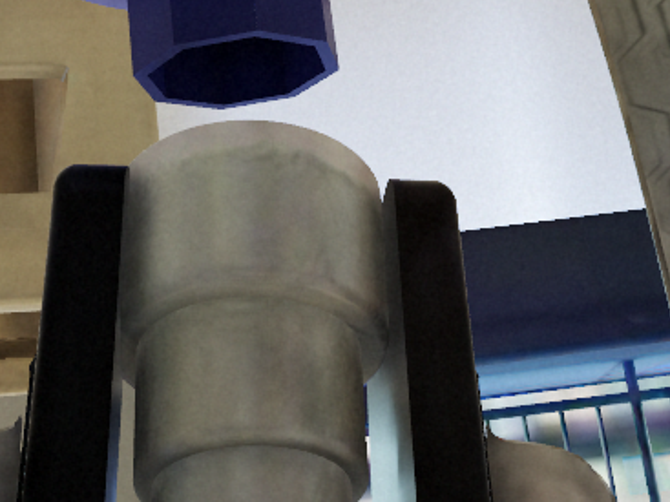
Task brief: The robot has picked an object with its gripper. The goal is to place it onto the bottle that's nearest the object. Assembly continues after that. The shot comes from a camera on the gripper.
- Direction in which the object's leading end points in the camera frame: [-0.03, -0.75, 0.66]
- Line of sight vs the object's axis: 54.3 degrees
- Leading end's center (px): (248, 201)
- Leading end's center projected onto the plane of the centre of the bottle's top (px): (234, 75)
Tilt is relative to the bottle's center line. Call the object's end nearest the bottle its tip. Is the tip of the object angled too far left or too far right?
Too far right
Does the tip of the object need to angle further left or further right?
Further left
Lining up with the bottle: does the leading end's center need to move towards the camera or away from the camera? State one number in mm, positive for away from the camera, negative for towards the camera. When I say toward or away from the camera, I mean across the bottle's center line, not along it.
-0.4
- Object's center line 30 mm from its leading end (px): (247, 476)
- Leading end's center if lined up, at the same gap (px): (251, 200)
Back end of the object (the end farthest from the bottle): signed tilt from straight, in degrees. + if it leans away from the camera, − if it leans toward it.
-20.7°
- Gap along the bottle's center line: 14.0 mm
